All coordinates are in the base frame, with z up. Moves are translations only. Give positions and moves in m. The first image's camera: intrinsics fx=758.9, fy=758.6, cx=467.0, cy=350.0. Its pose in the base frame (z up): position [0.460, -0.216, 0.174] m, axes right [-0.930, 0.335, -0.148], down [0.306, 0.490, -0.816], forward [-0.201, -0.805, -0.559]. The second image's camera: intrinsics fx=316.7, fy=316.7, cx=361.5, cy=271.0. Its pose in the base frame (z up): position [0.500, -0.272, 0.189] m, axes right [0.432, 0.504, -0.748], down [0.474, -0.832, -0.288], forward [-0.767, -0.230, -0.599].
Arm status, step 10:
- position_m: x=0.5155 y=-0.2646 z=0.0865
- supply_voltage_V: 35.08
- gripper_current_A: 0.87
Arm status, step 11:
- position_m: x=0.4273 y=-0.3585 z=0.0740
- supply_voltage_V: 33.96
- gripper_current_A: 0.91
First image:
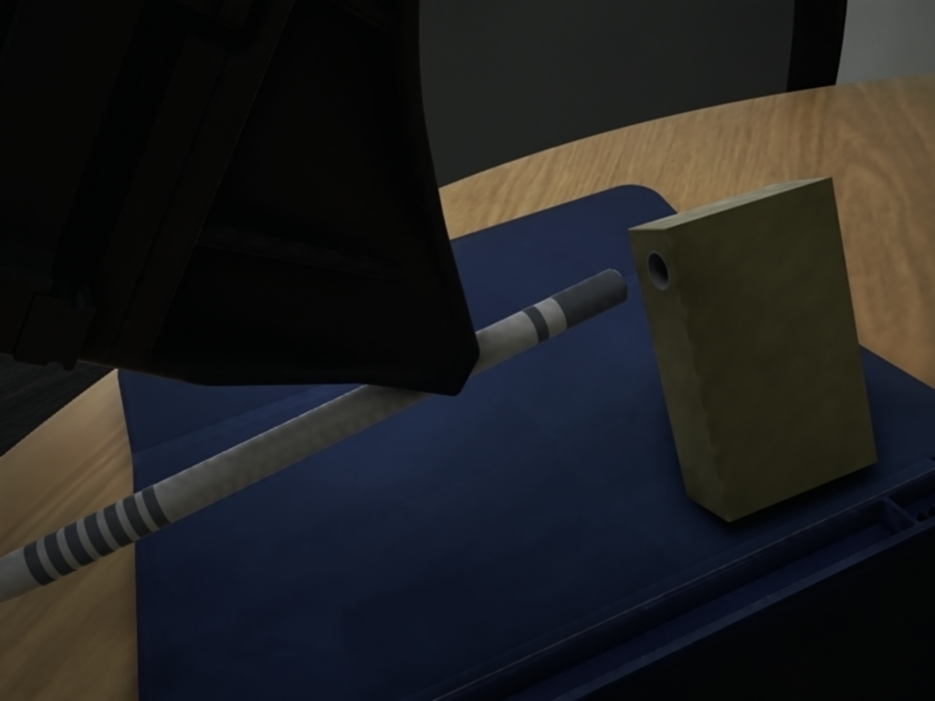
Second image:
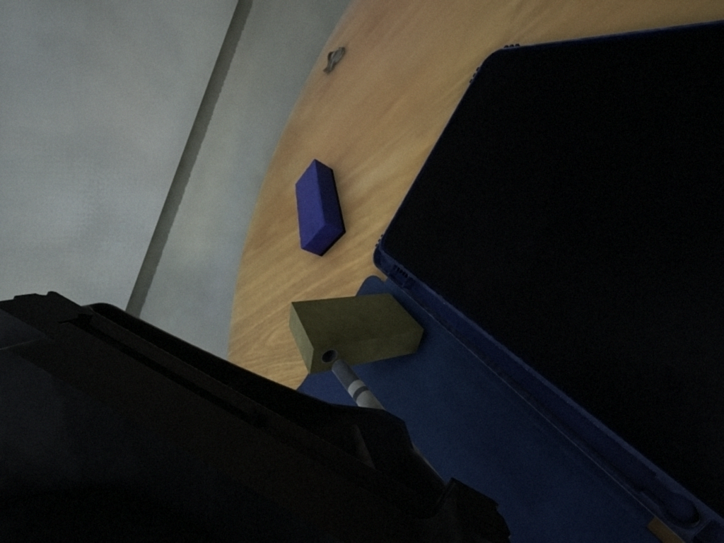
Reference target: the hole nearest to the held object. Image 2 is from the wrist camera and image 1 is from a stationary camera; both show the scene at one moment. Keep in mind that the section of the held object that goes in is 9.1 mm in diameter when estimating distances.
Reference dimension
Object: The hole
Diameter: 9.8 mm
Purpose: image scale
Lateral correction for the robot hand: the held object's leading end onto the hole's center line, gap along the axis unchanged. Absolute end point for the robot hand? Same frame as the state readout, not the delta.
x=0.4273 y=-0.3643 z=0.0704
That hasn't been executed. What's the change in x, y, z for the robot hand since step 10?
x=-0.0882 y=-0.0939 z=-0.0125
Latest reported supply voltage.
33.96 V
